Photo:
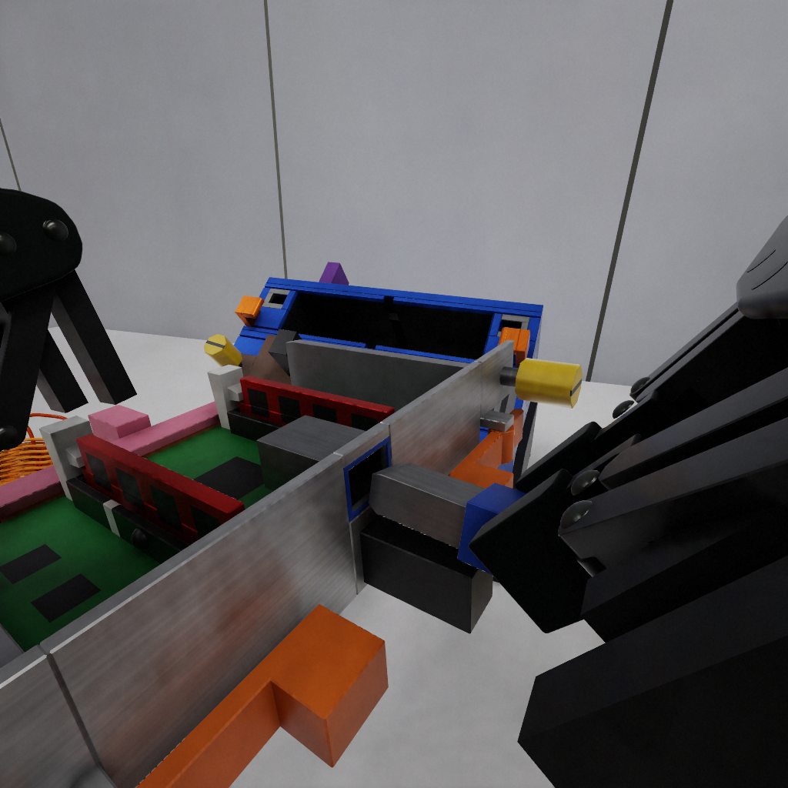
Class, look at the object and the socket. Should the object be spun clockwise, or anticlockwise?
anticlockwise
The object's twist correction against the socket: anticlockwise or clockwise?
The twist correction is anticlockwise.
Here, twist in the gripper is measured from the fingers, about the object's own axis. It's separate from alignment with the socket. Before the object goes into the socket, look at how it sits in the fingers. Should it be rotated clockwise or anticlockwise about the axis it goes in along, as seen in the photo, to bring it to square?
It should be rotated anticlockwise.
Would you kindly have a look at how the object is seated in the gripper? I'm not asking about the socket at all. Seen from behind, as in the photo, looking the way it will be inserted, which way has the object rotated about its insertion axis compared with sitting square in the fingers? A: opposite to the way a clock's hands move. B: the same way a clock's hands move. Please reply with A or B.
B
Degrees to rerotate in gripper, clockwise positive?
-13.8°
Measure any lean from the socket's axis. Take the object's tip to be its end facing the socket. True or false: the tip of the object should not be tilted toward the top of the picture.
True
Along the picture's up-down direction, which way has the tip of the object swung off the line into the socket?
Upward
